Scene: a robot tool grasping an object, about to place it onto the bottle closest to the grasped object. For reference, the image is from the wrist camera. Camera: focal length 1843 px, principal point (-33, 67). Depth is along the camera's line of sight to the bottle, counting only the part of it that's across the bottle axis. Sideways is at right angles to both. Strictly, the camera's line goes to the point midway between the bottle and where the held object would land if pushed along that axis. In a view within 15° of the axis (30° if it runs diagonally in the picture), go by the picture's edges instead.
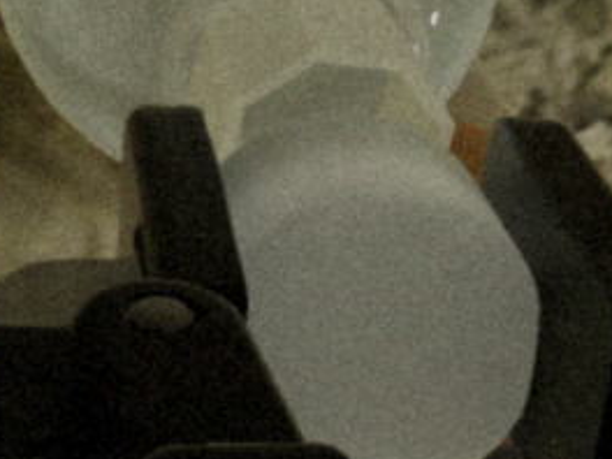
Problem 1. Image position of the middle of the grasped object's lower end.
(334, 263)
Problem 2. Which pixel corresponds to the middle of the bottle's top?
(333, 155)
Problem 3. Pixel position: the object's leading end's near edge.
(276, 124)
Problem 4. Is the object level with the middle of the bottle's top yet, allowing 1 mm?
No
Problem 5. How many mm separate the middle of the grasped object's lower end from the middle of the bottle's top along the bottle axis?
12.6 mm
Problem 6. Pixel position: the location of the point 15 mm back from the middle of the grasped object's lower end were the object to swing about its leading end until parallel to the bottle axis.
(374, 365)
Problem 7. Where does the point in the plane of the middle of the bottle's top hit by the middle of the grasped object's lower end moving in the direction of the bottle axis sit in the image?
(304, 188)
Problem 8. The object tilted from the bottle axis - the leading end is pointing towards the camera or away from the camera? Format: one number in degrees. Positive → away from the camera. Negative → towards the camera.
12.1
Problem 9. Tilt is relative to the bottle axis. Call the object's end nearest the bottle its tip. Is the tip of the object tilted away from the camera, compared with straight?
Yes
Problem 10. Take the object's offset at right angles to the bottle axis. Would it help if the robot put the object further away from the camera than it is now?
No
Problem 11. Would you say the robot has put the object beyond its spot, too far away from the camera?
Yes
